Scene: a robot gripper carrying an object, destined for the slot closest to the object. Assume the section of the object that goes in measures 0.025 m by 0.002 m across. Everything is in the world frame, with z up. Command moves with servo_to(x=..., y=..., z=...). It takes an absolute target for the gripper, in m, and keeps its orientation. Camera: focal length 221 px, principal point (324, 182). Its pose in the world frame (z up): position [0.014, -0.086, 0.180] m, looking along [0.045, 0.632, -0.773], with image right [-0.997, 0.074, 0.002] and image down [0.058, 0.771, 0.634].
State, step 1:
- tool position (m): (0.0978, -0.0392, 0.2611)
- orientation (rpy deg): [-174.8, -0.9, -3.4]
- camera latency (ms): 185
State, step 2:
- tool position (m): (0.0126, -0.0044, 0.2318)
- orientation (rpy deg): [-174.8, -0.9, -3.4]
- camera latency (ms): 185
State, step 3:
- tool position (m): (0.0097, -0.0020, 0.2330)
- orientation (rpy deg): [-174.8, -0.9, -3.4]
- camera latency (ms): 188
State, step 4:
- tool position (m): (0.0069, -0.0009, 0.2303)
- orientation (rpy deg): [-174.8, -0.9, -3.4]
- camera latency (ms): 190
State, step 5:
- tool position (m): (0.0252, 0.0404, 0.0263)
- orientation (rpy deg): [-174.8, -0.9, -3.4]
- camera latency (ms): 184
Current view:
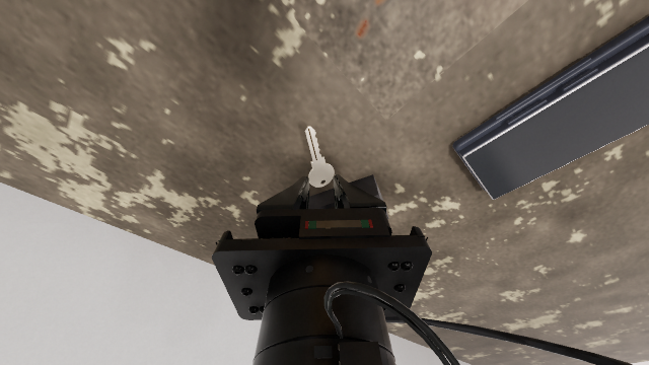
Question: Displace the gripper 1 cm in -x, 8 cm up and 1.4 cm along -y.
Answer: servo_to(x=0.0152, y=0.0264, z=0.1063)
